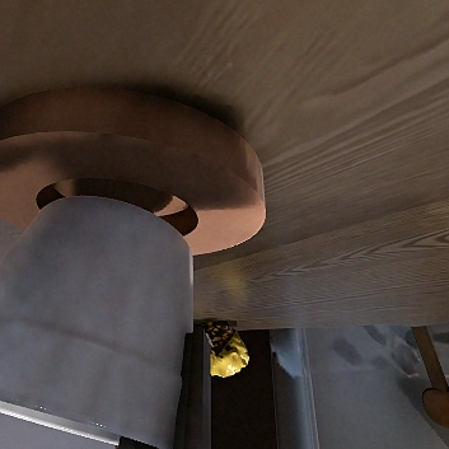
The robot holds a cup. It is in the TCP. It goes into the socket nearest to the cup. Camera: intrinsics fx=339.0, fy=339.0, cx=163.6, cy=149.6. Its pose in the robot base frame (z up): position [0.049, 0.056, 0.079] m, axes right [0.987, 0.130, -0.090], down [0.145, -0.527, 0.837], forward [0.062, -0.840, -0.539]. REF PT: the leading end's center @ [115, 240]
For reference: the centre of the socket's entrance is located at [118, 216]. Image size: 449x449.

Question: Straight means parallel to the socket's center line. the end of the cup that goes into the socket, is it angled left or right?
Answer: right
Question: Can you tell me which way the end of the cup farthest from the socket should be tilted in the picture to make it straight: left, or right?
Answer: Right
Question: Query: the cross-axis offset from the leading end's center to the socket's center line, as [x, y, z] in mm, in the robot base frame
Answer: [-0.9, -4.4, 0.0]
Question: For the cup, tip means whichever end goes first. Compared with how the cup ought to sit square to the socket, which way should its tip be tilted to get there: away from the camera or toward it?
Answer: Toward it
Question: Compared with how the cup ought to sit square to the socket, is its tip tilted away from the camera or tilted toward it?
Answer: Away from the camera
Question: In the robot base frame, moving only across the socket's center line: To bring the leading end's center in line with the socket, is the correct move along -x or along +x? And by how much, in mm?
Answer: -x, 0.9 mm
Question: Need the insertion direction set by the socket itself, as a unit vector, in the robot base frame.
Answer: [0.00, 0.00, -1.00]
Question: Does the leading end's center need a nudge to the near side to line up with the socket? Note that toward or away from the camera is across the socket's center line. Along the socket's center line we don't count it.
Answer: No
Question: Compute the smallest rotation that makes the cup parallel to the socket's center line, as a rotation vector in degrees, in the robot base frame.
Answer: [10, 8, 0]
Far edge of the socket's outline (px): [114, 240]
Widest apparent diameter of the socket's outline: 163 px
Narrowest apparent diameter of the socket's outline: 60 px
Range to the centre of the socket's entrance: 16.9 cm
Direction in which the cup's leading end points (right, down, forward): [0.20, -0.71, 0.68]
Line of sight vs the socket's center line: 69.3 deg
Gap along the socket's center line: 13.3 mm
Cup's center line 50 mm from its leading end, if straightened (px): [93, 372]
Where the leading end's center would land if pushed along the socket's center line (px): [120, 213]
